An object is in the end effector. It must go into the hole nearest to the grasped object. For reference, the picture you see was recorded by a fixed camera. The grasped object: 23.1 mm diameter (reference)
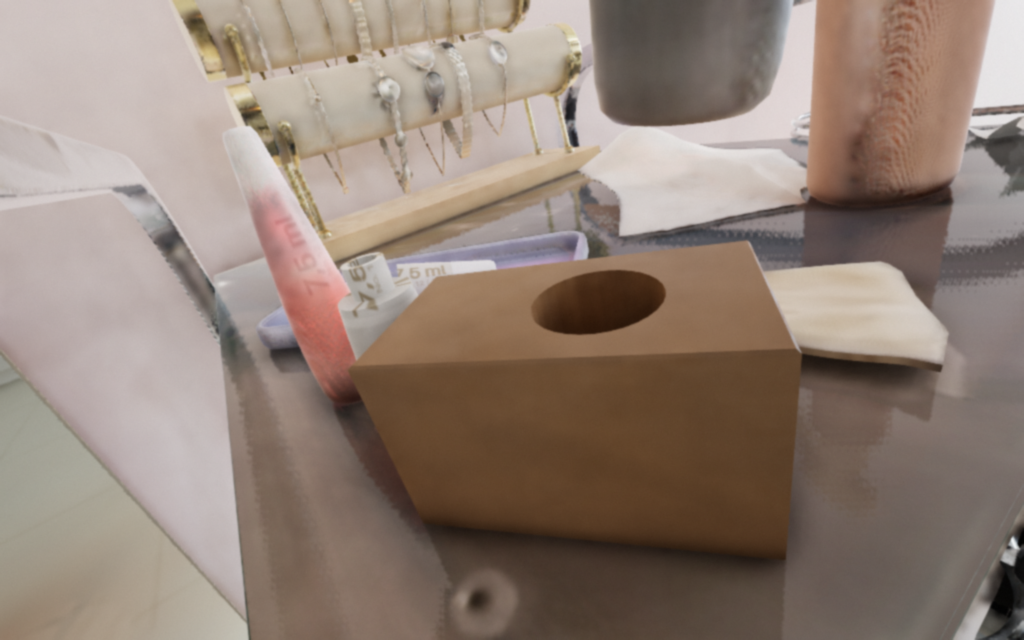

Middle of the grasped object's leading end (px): (679, 112)
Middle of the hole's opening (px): (595, 298)
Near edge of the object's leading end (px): (690, 127)
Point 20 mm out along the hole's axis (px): (577, 188)
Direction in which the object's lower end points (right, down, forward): [0.13, 0.84, 0.53]
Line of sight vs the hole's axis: 63 degrees
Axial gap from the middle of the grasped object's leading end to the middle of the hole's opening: 28 mm
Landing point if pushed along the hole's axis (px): (689, 297)
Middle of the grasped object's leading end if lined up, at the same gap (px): (568, 134)
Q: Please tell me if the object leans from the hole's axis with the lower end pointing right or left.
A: Left
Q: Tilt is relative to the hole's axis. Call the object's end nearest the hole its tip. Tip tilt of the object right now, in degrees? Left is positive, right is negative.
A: +7°
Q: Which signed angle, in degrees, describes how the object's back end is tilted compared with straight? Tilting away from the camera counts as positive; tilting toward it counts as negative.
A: -3°
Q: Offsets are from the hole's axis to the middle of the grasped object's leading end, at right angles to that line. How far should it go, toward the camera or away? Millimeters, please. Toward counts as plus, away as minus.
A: -4 mm
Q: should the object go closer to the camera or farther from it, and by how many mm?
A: farther from the camera, 4 mm
